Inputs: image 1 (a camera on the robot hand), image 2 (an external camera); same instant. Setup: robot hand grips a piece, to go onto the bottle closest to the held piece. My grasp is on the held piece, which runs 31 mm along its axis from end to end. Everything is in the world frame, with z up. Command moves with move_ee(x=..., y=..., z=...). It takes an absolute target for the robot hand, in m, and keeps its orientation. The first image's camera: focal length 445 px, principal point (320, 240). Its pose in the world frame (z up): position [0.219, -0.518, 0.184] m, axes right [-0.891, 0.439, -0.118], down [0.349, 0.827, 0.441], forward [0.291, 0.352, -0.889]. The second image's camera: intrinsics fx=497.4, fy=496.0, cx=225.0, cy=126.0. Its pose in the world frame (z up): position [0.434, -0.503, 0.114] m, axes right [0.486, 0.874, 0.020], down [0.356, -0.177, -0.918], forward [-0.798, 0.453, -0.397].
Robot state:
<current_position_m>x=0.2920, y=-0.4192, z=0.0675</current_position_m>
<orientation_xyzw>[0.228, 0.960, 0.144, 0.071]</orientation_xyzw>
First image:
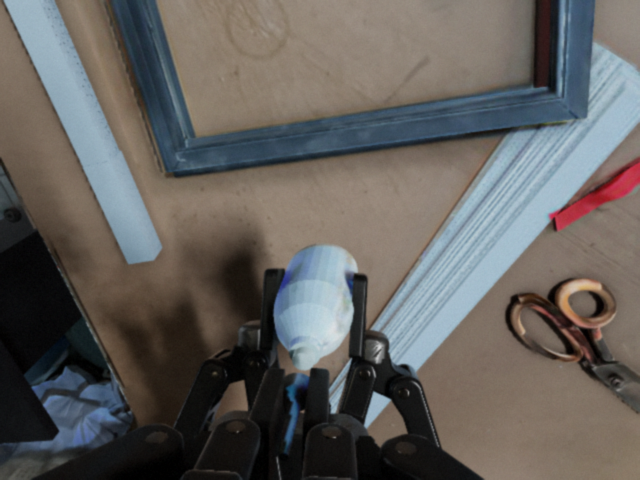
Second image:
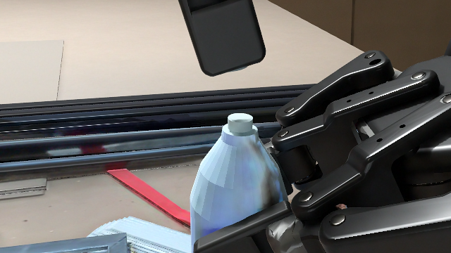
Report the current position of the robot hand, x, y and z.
x=0.2920, y=-0.4192, z=0.0675
